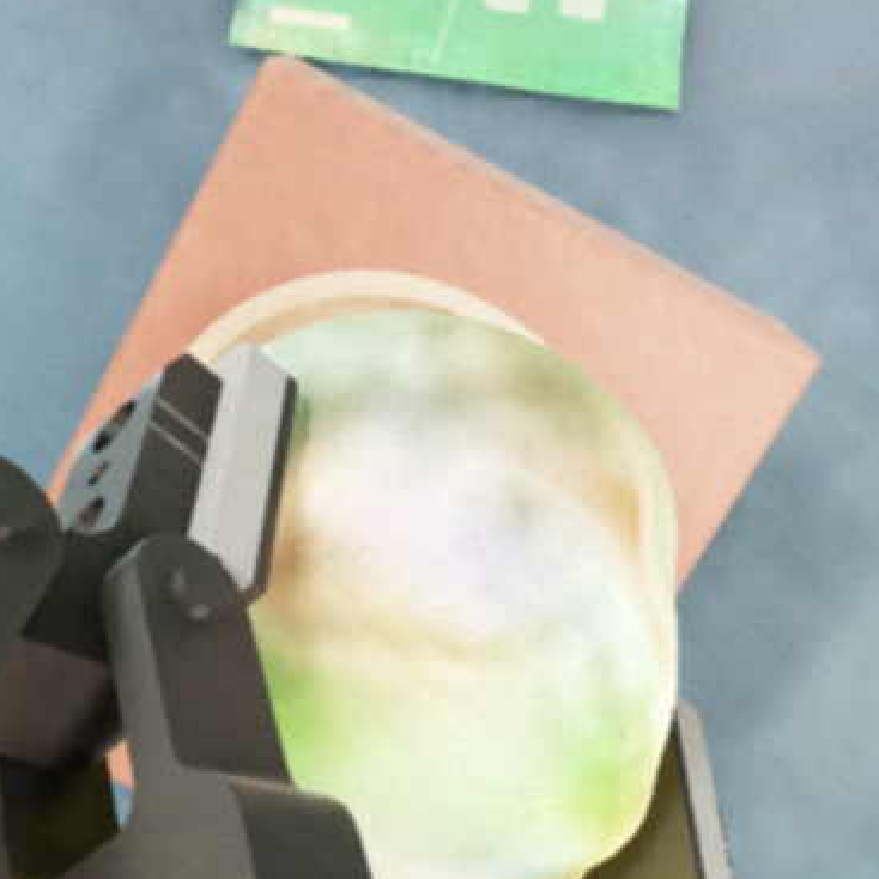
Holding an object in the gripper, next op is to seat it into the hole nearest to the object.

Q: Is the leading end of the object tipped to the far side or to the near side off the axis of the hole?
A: Near side

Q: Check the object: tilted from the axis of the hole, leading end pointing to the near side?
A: Yes

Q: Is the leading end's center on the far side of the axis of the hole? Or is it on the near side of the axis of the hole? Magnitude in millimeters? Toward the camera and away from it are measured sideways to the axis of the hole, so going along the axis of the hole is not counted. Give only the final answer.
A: Near side, 12.4 mm

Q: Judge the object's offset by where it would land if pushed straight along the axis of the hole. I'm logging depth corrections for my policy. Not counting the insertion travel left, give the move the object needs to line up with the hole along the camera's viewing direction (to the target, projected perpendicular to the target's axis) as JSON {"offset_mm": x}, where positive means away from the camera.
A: {"offset_mm": 12.4}
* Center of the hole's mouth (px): (374,506)
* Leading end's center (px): (419,502)
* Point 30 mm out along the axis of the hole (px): (360,576)
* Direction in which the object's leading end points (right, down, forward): [0.09, -0.57, 0.82]
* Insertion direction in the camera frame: [0.06, -0.21, 0.98]
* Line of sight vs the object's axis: 41°
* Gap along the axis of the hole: 34.1 mm
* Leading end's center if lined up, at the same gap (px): (358,588)
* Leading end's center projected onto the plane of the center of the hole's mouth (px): (426,432)
